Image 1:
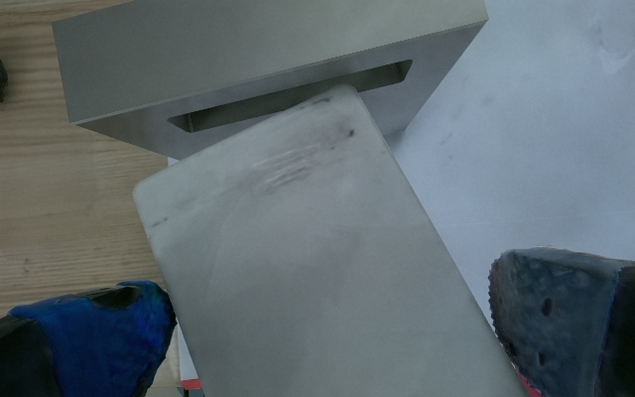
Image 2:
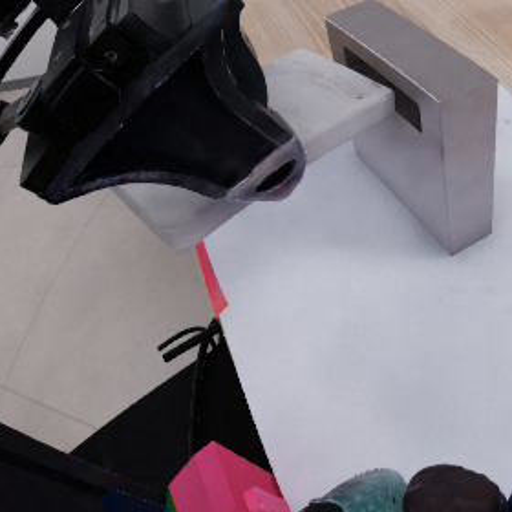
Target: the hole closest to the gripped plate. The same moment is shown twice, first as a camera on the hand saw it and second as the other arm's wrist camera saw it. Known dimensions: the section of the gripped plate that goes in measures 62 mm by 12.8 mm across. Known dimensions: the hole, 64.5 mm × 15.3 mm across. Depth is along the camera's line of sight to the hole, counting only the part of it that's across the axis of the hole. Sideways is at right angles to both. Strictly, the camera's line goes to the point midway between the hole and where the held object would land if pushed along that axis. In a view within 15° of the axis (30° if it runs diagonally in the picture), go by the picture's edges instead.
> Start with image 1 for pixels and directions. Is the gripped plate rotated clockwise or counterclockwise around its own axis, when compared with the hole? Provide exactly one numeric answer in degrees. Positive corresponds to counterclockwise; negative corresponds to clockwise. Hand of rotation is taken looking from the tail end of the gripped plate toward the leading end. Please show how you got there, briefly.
Across its leading end, its midline runs from (141, 187) to (347, 88)
Matched to the hole, that would run from (144, 189) to (347, 85)
So it's rolled about 3° clockwise
=> -3

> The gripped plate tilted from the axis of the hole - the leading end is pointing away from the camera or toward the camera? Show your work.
If it were straight, the gripped plate would be seen about 74° from end-on
It's seen about 63° from end-on
Its tail end leans 74 - 63 = 11° toward the camera, so its leading end points away from the camera
=> away

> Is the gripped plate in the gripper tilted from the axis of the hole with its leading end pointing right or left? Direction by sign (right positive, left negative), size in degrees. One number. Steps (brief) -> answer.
Leading end at (245, 137)
50 mm back along its center line: (328, 315)
If it were straight, that would be at (285, 324)
The difference has a component of 44.8 px right
At about 4.09 px/mm, that's 44.8 / 4.09 = 11.0 mm
Its tail end leans asin(11.0 / 50) = 13° that way, so its leading end points left
=> -13

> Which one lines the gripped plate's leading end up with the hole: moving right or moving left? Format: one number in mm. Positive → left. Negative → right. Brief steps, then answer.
Leading end at (245, 137), hole at (290, 99)
Gap along the axis ≈ 7.9 mm
Pushed straight in, it lands at (239, 109)
Its miss has a component of 52.2 px left
Scale that way ≈ 3.73 px/mm
Offset = 52.2 / 3.73 = 14.0 mm
=> -14.0

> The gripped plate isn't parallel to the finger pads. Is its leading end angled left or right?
left
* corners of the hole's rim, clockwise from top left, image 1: (163, 119), (414, 57), (403, 81), (189, 133)
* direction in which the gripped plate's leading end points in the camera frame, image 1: [-0.43, -0.87, 0.22]
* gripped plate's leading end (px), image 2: (347, 77)
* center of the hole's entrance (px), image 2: (379, 85)
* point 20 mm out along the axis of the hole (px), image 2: (336, 105)
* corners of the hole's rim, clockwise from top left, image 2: (342, 45), (419, 105), (422, 134), (348, 71)
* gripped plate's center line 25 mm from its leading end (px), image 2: (300, 101)
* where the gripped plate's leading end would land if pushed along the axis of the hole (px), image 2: (363, 70)
